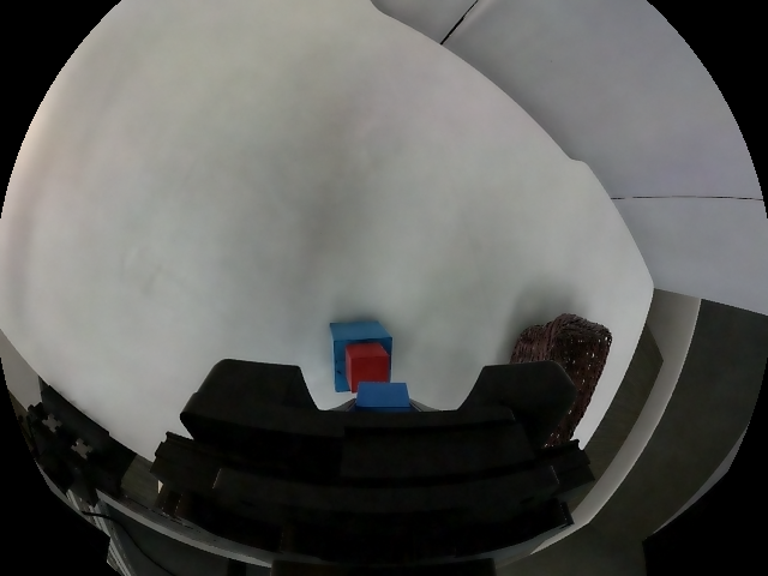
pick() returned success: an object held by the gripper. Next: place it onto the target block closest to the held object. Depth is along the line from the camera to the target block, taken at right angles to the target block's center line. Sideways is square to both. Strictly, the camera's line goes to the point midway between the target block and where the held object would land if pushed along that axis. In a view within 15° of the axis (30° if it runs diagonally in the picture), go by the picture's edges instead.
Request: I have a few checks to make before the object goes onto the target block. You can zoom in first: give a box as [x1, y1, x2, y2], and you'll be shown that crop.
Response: [310, 340, 430, 460]
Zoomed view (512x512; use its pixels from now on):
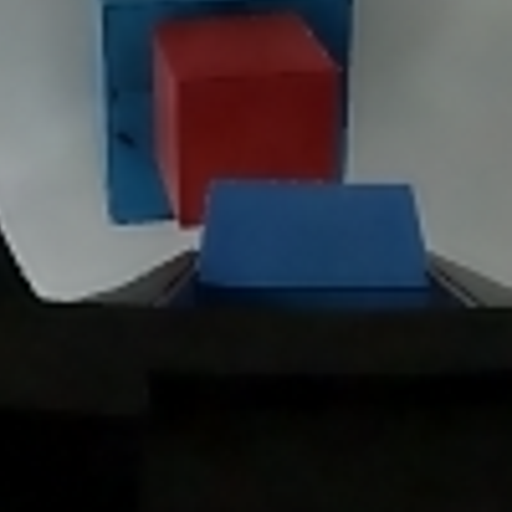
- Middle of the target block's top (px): [259, 151]
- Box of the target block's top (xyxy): [175, 67, 341, 231]
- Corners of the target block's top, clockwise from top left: [175, 79], [341, 67], [336, 215], [178, 231]
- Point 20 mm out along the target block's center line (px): [286, 208]
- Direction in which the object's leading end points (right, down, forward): [-0.01, -0.13, 0.99]
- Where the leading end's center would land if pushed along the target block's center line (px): [258, 161]
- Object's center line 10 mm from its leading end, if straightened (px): [325, 301]
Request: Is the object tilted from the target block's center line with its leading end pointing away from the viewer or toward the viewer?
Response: Away
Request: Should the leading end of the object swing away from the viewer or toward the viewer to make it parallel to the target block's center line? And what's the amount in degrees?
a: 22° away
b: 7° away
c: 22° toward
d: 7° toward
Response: d
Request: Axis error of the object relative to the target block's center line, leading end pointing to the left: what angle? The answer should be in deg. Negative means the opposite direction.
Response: -13
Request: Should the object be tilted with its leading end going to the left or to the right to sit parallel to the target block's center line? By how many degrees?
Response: Left, 13°
